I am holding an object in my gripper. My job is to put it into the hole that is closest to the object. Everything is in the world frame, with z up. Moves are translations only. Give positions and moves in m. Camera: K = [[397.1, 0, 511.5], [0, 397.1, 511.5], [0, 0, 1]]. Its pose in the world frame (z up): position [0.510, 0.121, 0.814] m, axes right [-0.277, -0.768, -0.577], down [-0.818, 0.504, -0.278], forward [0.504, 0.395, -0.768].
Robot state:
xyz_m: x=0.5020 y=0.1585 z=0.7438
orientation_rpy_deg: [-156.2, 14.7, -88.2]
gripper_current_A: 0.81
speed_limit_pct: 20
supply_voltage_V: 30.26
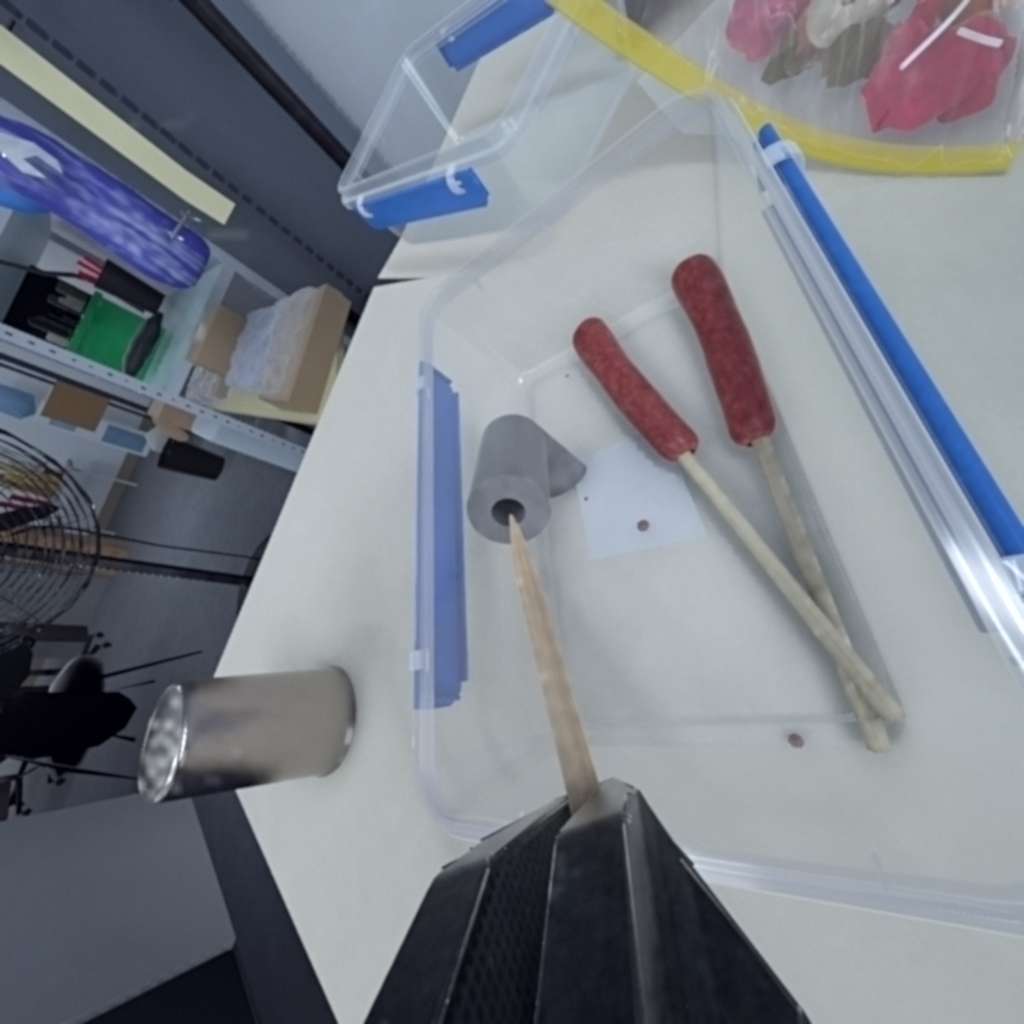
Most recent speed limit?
20%
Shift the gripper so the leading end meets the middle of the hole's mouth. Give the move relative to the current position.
x=0.0048 y=0.0037 z=-0.0060
